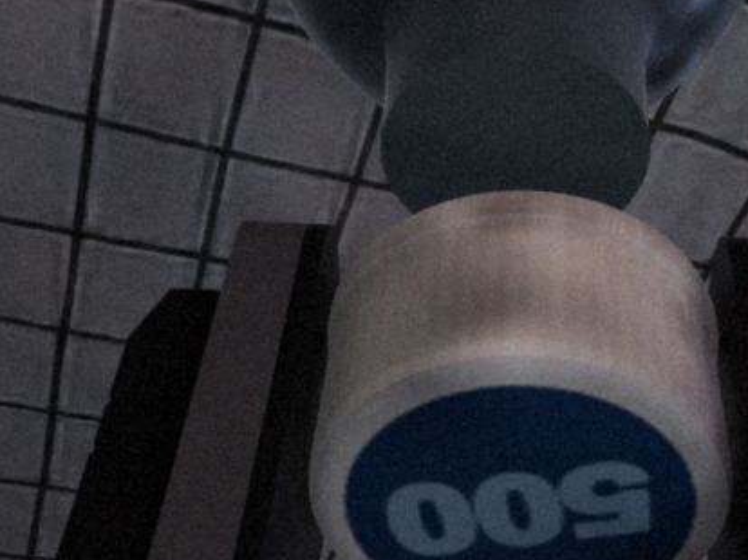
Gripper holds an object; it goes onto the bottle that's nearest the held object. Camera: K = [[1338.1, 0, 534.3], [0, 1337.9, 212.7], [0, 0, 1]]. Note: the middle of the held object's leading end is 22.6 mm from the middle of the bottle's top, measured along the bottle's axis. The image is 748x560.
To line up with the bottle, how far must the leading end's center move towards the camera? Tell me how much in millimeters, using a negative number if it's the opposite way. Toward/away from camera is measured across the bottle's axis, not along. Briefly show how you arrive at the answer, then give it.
Leading end at (522, 343), bottle at (515, 155)
Gap along the axis ≈ 22.6 mm
Pushed straight on, it lands at (522, 157)
Its miss has a component of 1.9 px further from the camera
Scale that way ≈ 8.08 px/mm
Offset = 1.9 / 8.08 = 0.2 mm
Answer: 0.2
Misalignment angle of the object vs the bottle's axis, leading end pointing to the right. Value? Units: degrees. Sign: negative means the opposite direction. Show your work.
Leading end at (522, 343)
10 mm back along its center line: (521, 435)
If it were straight, that would be at (523, 444)
The difference has a component of 1.7 px to the left
At about 13.33 px/mm, that's 1.7 / 13.33 = 0.1 mm
Its rear end leans asin(0.1 / 10) = 1° that way, so its leading end points to the right
Answer: 1
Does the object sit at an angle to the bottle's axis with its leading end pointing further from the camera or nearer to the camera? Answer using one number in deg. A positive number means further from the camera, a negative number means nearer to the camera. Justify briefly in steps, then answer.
If it were straight, the object would be seen about 50° from end-on
It's seen about 43° from end-on
Its rear end leans 50 - 43 = 7° nearer to the camera, so its leading end points further from the camera
Answer: 7
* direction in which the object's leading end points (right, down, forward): [0.00, -0.61, 0.79]
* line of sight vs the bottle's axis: 41°
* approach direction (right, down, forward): [-0.01, -0.69, 0.72]
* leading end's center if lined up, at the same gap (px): (515, 341)
